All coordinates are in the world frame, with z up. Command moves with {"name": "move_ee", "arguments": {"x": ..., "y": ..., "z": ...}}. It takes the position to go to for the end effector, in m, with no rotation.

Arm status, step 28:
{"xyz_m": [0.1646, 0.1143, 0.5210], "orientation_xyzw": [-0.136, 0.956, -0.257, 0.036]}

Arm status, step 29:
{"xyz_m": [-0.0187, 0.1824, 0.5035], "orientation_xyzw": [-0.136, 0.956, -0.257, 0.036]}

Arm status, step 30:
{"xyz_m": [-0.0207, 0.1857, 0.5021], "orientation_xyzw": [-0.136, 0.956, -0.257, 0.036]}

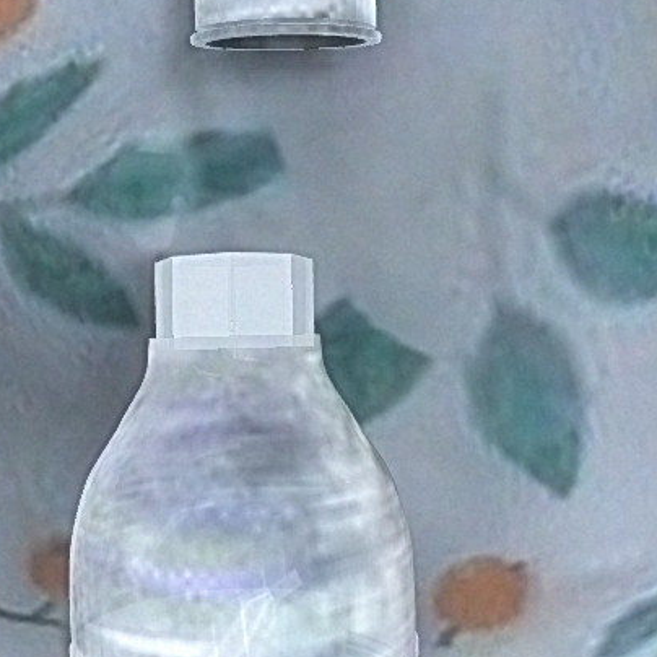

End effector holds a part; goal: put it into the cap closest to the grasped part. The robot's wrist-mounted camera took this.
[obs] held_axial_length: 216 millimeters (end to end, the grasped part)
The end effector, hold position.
{"name": "move_ee", "arguments": {"x": -0.0207, "y": 0.1857, "z": 0.5021}}

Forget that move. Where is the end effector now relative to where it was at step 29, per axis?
[-0.0020, 0.0033, -0.0014]
